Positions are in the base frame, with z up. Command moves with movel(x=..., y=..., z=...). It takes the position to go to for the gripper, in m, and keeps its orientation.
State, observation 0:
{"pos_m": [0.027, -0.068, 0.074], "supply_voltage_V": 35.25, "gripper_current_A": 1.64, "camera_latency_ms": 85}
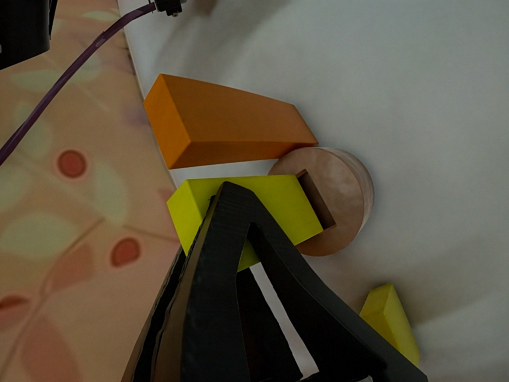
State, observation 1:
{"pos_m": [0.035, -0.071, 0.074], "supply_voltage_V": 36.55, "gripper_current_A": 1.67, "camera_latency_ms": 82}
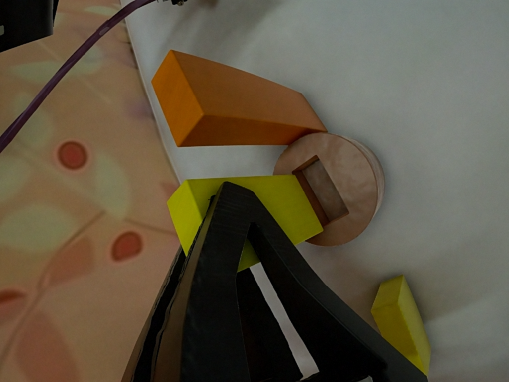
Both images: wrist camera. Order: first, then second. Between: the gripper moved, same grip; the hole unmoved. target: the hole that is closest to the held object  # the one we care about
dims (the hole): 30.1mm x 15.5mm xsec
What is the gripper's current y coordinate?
-0.071 m
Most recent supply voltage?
36.55 V
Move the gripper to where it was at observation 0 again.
movel(x=0.027, y=-0.068, z=0.074)
